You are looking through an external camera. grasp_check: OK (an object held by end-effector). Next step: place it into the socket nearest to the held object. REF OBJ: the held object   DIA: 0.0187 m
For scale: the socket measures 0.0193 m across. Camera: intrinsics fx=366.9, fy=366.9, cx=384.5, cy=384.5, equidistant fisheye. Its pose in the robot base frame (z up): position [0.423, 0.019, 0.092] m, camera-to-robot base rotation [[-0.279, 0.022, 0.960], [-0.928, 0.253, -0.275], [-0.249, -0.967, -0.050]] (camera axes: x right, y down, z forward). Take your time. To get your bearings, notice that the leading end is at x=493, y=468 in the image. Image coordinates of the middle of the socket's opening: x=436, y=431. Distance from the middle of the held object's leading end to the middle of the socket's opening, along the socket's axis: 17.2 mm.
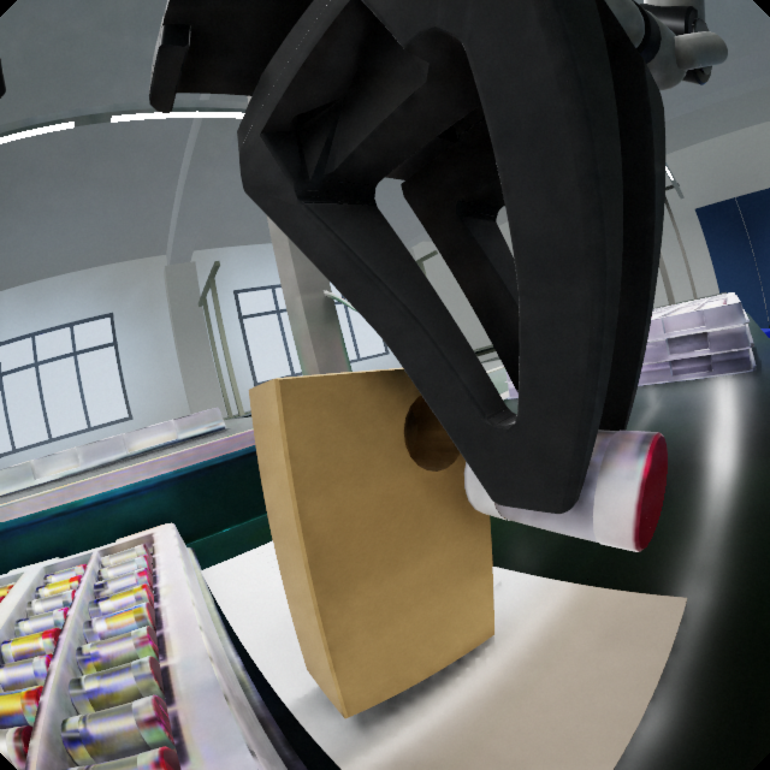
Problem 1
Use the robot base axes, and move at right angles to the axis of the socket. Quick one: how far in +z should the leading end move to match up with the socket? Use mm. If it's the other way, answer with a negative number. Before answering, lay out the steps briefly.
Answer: Move down in the image ≈ -7.6 mm, along [-0.11, 0.36, -0.93]
Move away from the camera ≈ -1.2 mm, along [0.27, -0.89, -0.38]
z: -7.6 × -0.93 + -1.2 × -0.38 = 7.5 mm
Answer: +7.5
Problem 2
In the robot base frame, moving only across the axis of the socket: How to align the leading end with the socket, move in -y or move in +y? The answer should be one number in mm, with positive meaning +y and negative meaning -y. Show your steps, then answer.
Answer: Move down in the image ≈ -7.6 mm, along [-0.11, 0.36, -0.93]
Move away from the camera ≈ -1.2 mm, along [0.27, -0.89, -0.38]
y: -7.6 × 0.36 + -1.2 × -0.89 = -1.7 mm
Answer: -1.7
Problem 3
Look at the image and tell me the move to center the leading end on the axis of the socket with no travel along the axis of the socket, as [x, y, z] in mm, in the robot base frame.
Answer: [0.5, -1.6, 7.5]
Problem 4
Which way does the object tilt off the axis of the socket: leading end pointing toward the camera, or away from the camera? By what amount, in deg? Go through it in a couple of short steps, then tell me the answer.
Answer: If it were straight, the object would be seen about 50° from end-on
It's seen about 53° from end-on
Its tail end leans 53 - 50 = 3° away from the camera, so its leading end points toward the camera
Answer: toward, 3 degrees
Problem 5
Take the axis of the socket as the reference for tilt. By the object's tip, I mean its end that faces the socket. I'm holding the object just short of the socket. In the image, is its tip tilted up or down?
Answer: Up
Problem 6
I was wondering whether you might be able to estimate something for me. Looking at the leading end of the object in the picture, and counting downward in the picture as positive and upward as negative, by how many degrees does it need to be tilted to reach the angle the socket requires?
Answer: +4°
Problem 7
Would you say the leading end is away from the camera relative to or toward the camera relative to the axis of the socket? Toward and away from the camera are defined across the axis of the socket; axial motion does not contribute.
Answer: away
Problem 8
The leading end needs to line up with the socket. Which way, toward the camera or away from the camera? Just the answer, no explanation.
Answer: toward
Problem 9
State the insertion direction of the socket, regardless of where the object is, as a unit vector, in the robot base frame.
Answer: [0.96, 0.29, 0.00]
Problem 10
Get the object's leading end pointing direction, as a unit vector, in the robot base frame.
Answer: [0.95, 0.31, 0.09]
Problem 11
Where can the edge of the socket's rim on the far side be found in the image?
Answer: x=465, y=433
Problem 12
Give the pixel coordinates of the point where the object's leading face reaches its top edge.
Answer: x=498, y=422
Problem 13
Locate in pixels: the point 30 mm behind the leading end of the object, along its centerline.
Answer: x=634, y=490
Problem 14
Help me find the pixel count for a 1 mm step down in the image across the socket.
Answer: 4.2
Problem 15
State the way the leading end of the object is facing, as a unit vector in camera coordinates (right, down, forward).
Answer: [-0.57, 0.01, 0.82]
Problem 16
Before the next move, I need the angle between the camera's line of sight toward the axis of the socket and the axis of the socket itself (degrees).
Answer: 41 degrees
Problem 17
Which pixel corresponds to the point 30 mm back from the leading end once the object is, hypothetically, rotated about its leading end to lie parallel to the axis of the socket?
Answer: x=632, y=476
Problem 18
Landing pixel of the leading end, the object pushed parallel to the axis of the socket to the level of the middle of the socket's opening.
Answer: x=438, y=462
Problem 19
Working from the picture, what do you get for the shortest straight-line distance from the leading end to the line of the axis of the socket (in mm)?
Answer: 7.7 mm
